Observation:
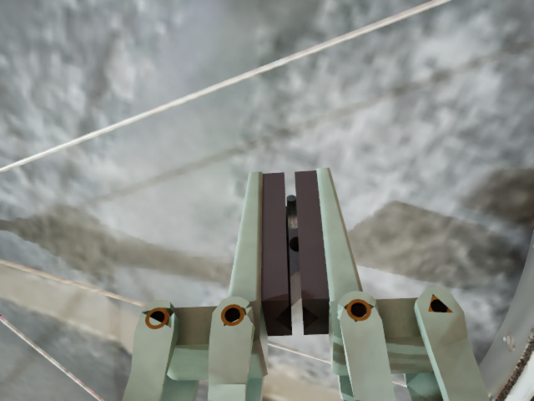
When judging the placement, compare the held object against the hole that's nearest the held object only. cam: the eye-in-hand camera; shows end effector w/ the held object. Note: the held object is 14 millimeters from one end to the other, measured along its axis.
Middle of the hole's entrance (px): [298, 244]
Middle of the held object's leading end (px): [292, 224]
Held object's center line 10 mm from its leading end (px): [291, 205]
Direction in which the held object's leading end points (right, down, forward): [0.08, 0.74, 0.67]
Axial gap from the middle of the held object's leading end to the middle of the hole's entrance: 11 mm
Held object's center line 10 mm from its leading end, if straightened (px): [292, 209]
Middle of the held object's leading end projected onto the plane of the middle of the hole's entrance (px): [293, 239]
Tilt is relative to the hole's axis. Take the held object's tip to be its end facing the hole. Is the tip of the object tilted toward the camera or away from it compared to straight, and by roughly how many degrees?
Toward the camera, 12°
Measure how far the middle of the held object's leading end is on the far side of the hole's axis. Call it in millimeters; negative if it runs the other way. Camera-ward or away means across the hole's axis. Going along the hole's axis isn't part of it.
2
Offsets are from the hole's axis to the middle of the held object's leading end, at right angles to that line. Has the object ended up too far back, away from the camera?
Yes
